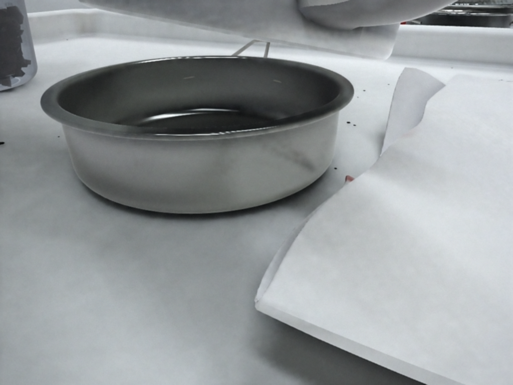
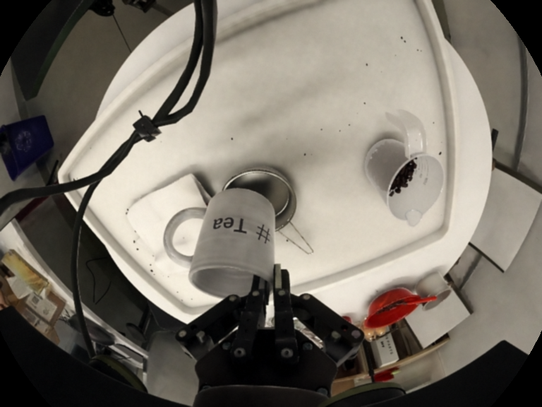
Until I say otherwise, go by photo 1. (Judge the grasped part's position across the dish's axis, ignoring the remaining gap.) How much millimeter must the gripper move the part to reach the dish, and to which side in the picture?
11.3 mm to the left

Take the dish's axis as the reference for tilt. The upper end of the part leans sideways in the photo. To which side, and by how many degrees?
Right, 10°

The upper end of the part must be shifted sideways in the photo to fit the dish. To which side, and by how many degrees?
Left, 10°

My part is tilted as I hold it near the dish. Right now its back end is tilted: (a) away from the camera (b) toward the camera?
a

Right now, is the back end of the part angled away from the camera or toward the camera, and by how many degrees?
Away from the camera, 6 degrees

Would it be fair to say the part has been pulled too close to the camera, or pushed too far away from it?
pulled
